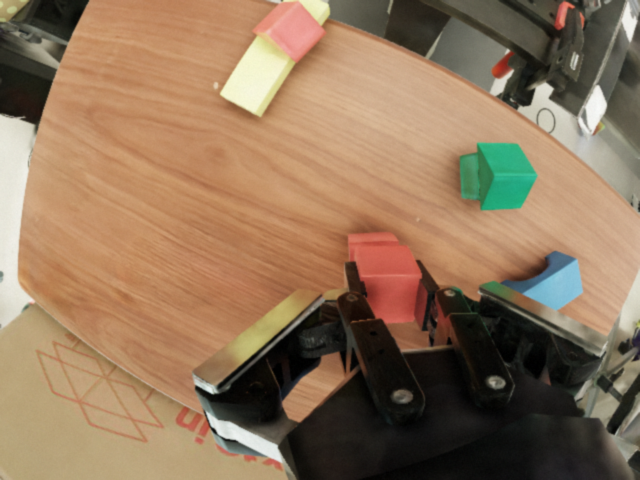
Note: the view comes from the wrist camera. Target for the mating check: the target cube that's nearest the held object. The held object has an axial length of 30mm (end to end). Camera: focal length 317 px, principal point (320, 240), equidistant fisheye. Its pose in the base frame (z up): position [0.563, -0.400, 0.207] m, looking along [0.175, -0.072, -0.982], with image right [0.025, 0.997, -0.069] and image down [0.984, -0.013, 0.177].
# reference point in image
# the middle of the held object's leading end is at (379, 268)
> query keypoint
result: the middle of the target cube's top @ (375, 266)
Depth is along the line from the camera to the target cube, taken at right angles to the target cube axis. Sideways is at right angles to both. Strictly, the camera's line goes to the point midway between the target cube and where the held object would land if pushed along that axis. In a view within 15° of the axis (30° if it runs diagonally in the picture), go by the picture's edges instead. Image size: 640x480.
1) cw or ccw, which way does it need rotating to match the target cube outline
ccw
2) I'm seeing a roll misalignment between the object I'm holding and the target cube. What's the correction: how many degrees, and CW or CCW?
4° CCW
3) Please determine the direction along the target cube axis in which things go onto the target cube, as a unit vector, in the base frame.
[0.00, 0.00, -1.00]
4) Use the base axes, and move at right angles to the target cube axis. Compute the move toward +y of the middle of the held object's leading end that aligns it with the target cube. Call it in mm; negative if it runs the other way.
-1.9
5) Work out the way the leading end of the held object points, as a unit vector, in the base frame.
[-0.26, -0.05, -0.96]
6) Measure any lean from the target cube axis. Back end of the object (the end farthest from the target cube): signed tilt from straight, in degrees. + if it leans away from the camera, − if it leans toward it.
15°
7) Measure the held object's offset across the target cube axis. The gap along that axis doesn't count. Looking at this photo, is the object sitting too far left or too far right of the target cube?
It's sitting too far right.
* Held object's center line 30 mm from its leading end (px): (389, 300)
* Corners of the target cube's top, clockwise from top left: (348, 242), (399, 239), (400, 289), (351, 292)
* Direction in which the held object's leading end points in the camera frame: [0.00, -0.43, 0.90]
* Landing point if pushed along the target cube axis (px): (378, 265)
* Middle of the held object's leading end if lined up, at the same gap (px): (376, 269)
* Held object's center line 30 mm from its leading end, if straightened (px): (386, 285)
